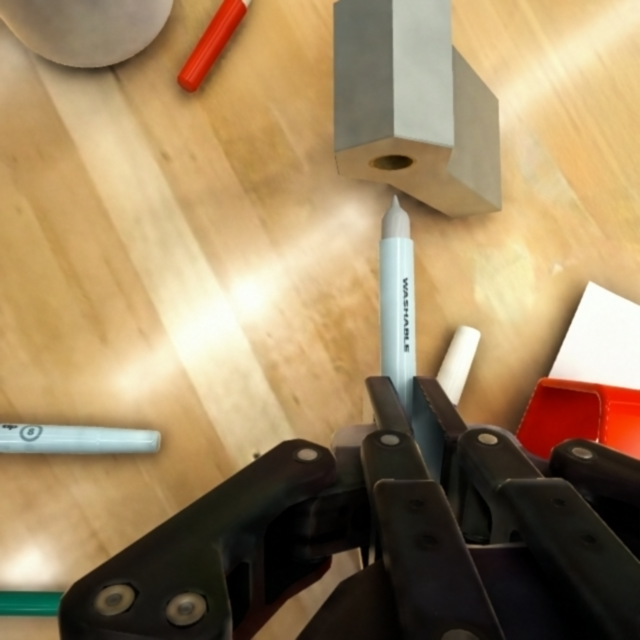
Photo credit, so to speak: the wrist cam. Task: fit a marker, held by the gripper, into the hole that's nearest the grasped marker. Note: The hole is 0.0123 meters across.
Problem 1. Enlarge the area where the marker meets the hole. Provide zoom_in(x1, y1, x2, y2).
zoom_in(300, 110, 520, 330)
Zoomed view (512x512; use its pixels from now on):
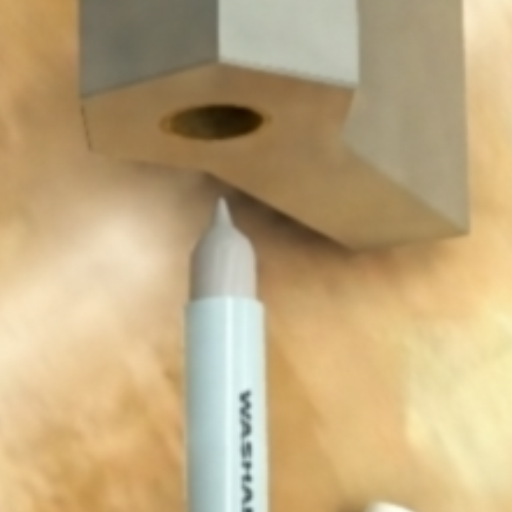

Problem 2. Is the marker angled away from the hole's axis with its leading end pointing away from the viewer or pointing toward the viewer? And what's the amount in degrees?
2° away

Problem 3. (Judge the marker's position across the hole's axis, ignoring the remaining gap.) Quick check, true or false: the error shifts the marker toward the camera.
False

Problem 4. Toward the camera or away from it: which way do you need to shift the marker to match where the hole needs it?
Toward

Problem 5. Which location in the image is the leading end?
[220, 198]

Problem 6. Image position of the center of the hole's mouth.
[215, 123]

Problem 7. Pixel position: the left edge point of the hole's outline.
[167, 125]

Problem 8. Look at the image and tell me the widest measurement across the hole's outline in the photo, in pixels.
96

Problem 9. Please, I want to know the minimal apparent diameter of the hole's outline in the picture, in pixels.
34

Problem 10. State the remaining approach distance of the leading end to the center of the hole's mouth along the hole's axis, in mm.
8.8 mm

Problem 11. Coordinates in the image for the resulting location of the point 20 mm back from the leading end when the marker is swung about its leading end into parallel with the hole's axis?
[222, 348]

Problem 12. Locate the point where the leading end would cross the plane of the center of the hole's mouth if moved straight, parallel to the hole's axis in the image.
[219, 134]

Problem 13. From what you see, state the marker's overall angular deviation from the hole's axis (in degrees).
2
